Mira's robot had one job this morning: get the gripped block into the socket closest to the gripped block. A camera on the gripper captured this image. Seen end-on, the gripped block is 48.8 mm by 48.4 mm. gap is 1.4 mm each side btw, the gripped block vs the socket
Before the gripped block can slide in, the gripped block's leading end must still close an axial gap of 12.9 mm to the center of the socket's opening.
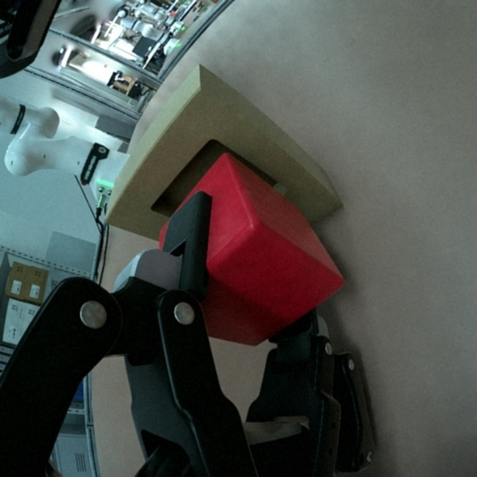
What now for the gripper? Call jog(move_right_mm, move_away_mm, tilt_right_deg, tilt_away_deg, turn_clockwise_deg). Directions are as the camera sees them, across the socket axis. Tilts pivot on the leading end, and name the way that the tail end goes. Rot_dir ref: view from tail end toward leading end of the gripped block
jog(-4.1, -1.0, -4, 16, -1)
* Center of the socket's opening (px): [219, 198]
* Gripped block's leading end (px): [230, 218]
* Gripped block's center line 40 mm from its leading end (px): [249, 284]
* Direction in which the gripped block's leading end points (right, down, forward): [-0.19, -0.63, 0.75]
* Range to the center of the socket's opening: 12.2 cm
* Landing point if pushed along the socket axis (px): [227, 199]
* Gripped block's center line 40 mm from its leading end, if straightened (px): [243, 300]
